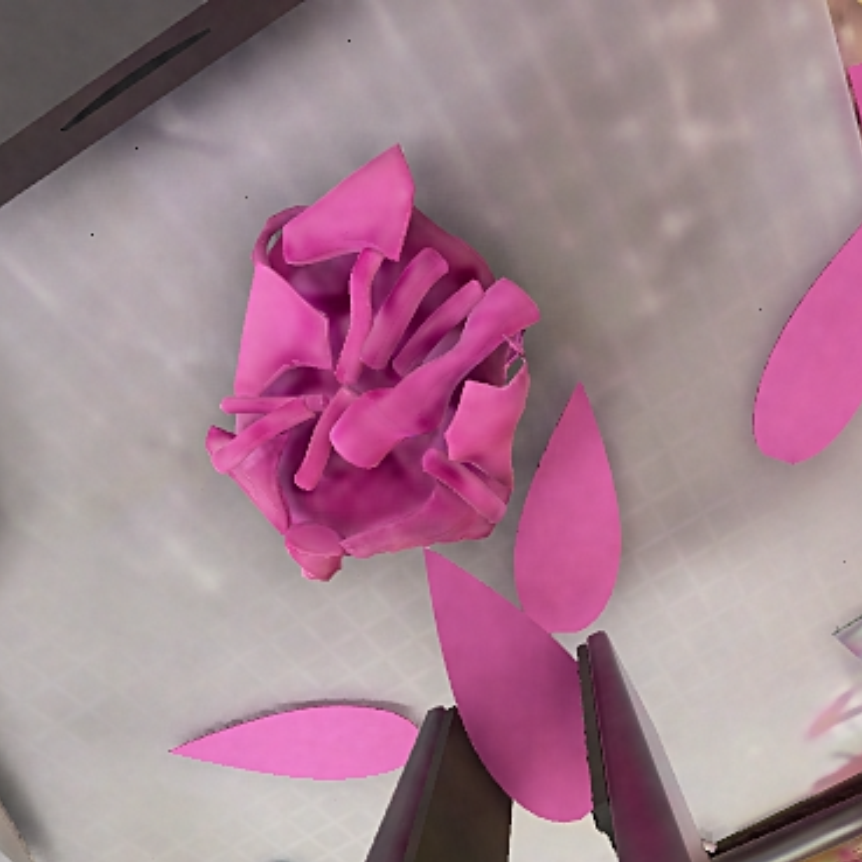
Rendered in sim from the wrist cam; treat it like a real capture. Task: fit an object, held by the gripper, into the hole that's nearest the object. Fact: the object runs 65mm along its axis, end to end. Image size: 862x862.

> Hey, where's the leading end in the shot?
(423, 546)
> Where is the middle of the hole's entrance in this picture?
(132, 78)
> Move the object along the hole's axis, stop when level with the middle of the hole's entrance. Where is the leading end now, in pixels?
(135, 79)
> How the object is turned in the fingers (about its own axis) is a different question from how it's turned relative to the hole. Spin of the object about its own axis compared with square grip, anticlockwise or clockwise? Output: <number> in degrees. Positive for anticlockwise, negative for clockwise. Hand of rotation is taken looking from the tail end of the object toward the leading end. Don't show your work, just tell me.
-21
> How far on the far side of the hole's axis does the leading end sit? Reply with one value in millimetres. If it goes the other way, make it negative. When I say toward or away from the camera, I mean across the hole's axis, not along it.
0.3
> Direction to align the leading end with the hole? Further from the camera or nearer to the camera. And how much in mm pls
Nearer, 0.3 mm
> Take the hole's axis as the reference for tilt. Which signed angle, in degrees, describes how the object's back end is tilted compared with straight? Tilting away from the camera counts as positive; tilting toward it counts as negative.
+5°
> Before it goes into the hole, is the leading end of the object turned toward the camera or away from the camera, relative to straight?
toward
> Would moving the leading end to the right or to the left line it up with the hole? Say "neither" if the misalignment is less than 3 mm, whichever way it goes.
neither
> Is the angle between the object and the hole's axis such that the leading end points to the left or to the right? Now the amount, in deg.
Left, 1°
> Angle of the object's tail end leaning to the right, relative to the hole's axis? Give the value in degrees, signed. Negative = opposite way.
1
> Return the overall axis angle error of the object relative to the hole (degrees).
5°
